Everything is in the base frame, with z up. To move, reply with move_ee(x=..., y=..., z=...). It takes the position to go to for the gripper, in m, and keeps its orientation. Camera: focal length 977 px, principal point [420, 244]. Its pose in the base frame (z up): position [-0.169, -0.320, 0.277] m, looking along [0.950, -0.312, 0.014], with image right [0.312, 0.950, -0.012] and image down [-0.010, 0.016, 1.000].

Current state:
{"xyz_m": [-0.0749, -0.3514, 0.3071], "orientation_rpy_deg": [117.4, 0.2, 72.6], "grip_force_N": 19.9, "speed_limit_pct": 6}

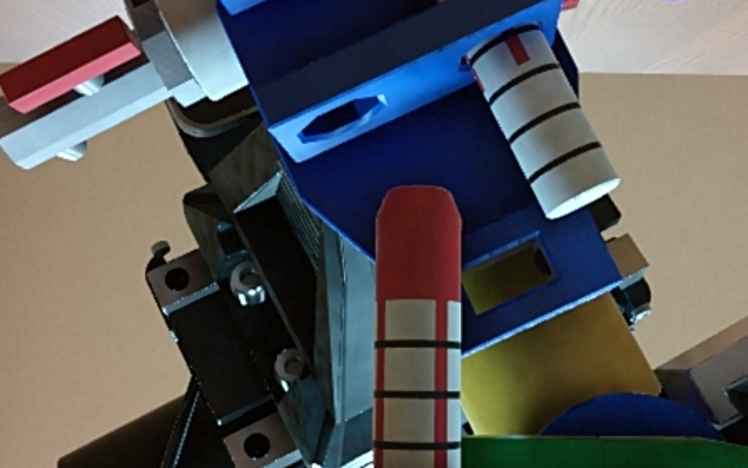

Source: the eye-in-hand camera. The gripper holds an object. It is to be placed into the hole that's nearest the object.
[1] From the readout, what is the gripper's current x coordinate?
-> -0.0749 m
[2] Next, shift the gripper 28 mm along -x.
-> move_ee(x=-0.1029, y=-0.3514, z=0.3071)
